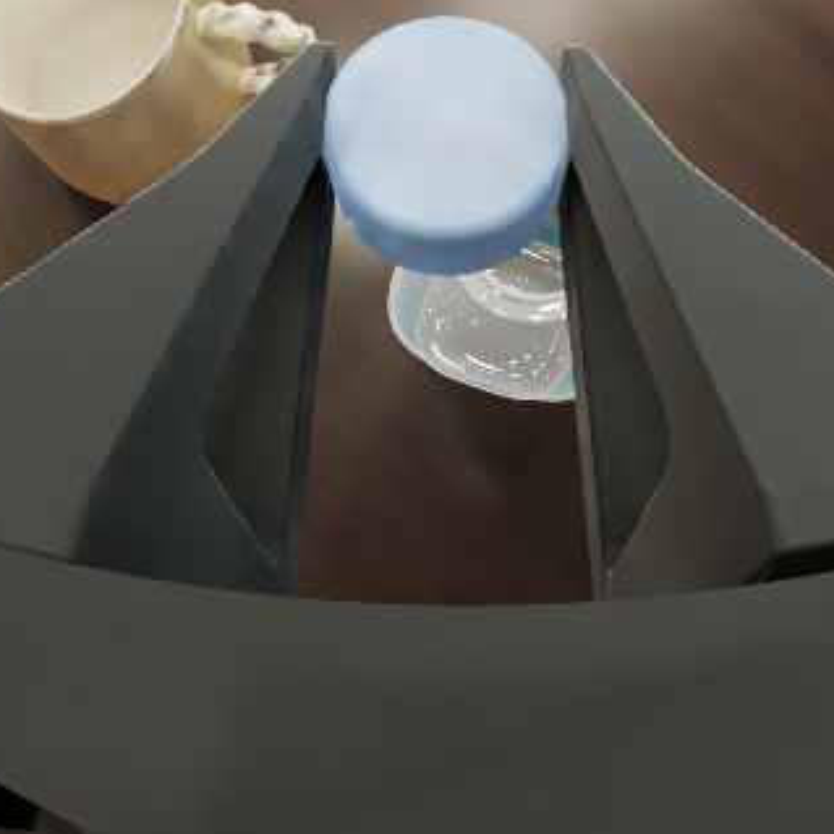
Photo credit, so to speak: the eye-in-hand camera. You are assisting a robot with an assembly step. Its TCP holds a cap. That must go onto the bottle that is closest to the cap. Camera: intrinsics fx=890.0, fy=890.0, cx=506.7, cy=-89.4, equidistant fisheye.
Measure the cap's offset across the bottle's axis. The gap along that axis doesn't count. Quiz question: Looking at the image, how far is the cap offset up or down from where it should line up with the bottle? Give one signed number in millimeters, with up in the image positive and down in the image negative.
-0.8 mm
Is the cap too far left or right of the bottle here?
left
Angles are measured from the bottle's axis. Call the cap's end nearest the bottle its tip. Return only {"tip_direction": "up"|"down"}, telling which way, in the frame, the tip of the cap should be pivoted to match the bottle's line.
{"tip_direction": "up"}
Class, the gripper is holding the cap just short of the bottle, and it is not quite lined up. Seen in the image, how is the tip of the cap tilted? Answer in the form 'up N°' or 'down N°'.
down 7°
